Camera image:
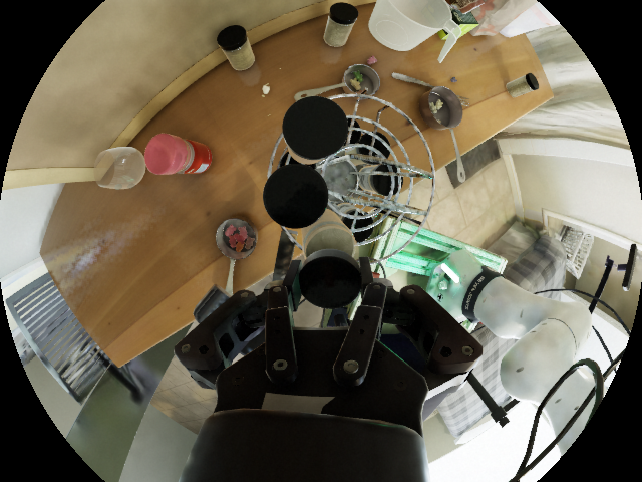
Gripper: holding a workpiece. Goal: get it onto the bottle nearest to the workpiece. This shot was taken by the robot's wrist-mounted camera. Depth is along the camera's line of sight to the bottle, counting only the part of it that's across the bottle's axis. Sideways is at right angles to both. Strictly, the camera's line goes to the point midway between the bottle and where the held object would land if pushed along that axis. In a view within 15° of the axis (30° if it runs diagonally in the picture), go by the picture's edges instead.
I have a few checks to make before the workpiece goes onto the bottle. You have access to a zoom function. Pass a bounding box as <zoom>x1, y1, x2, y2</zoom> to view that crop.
<zoom>260, 210, 380, 330</zoom>
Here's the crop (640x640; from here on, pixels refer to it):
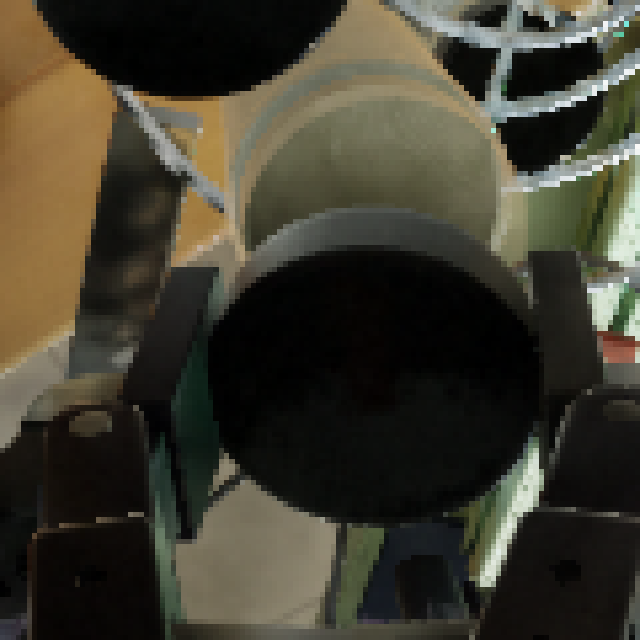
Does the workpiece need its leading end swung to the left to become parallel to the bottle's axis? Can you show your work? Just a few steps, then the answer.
Leading end at (376, 351)
10 mm back along its center line: (372, 391)
If it were straight, that would be at (387, 383)
The difference has a component of 17.5 px to the left
At about 7.6 px/mm, that's 17.5 / 7.6 = 2.3 mm
Its tail end leans asin(2.3 / 10) = 13° that way, so its leading end points to the right
So: Yes
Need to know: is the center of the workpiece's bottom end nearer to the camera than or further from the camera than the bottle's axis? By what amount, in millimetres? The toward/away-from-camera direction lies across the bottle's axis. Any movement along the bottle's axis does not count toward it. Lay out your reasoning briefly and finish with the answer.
Leading end at (376, 351), bottle at (374, 208)
Gap along the axis ≈ 16.8 mm
Pushed straight on, it lands at (360, 303)
Its miss has a component of 83.0 px further from the camera
Scale that way ≈ 6.15 px/mm
Offset = 83.0 / 6.15 = 13.5 mm
So: 13.5 mm further
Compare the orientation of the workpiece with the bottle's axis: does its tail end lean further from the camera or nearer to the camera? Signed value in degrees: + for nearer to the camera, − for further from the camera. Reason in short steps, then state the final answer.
Leading end at (376, 351)
10 mm back along its center line: (372, 391)
If it were straight, that would be at (387, 383)
The difference has a component of 2.6 px further from the camera
At about 6.62 px/mm, that's 2.6 / 6.62 = 0.4 mm
Its tail end leans asin(0.4 / 10) = 2° that way, so its leading end points nearer to the camera
So: -2
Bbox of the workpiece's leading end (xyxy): [217, 205, 538, 477]
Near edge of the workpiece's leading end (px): (318, 212)
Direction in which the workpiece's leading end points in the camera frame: [0.09, -0.40, 0.91]
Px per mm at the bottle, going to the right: 6.8
